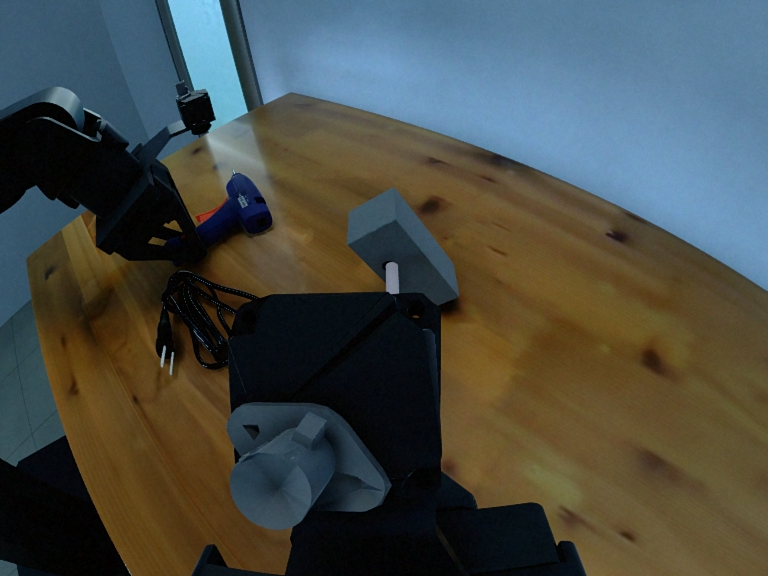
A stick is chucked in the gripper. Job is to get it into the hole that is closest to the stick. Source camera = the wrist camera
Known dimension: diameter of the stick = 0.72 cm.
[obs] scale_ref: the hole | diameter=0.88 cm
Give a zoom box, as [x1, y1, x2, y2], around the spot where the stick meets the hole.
[350, 210, 450, 310]
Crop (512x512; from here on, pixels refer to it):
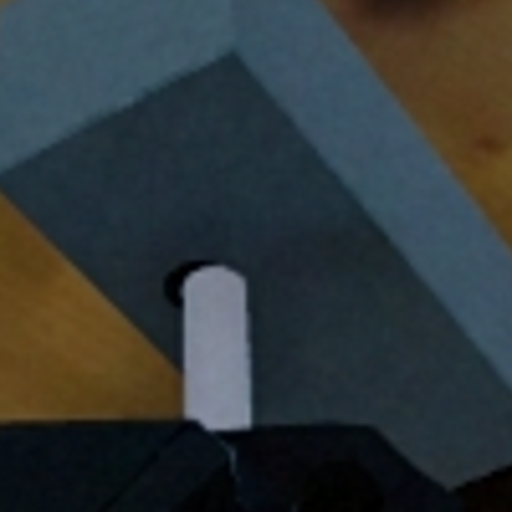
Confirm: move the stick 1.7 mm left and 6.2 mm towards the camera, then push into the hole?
No. That move goes the wrong way. Tilt the stick's back end 7° towards the camera, pivoting on its leading end. Shift the stick 1.7 mm left and 6.2 mm away from the camera. Then slide it straight in.
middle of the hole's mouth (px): [199, 287]
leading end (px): [214, 284]
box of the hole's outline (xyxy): [163, 261, 236, 312]
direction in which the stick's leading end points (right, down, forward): [-0.01, -0.82, 0.57]
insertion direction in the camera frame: [-0.01, -0.75, 0.66]
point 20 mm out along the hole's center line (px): [203, 413]
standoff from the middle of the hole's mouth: 5.7 mm
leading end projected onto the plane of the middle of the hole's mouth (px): [212, 250]
